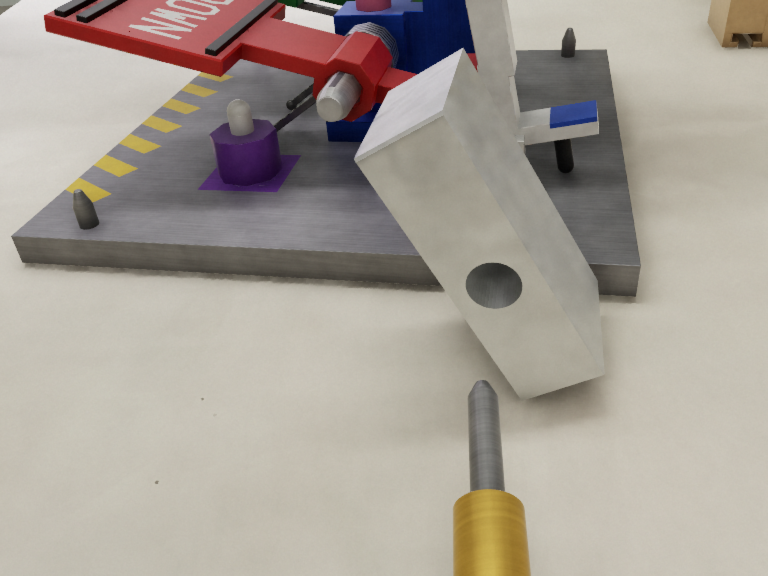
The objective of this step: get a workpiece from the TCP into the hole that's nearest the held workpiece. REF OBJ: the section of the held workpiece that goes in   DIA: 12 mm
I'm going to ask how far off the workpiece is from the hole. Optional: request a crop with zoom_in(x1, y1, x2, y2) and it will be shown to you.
zoom_in(170, 106, 640, 576)
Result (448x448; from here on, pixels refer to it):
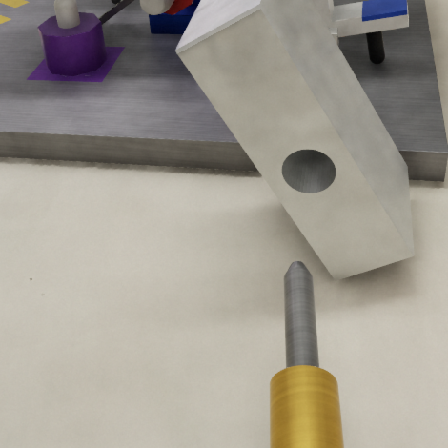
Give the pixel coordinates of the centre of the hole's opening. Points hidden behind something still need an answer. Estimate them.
(308, 171)
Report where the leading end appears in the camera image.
(297, 265)
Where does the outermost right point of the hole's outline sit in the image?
(335, 174)
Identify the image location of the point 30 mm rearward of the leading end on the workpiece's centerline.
(303, 388)
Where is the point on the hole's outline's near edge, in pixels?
(311, 149)
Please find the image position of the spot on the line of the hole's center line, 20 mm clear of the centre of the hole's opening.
(302, 222)
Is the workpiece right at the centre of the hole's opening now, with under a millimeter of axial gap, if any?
No
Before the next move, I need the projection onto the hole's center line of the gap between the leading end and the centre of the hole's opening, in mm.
34.1 mm
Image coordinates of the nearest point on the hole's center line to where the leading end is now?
(297, 265)
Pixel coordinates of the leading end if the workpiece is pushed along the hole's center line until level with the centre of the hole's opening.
(308, 171)
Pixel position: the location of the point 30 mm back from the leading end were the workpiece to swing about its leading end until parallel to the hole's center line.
(283, 382)
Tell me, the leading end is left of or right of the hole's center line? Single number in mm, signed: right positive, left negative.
+0.1
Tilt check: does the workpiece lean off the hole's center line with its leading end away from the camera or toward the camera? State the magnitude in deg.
Toward, 2 deg
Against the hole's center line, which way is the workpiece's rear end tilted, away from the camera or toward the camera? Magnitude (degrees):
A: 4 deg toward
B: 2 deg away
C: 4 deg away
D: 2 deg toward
B
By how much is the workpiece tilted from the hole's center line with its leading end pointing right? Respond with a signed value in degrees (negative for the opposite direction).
-7
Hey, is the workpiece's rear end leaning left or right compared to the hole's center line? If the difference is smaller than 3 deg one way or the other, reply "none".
Right
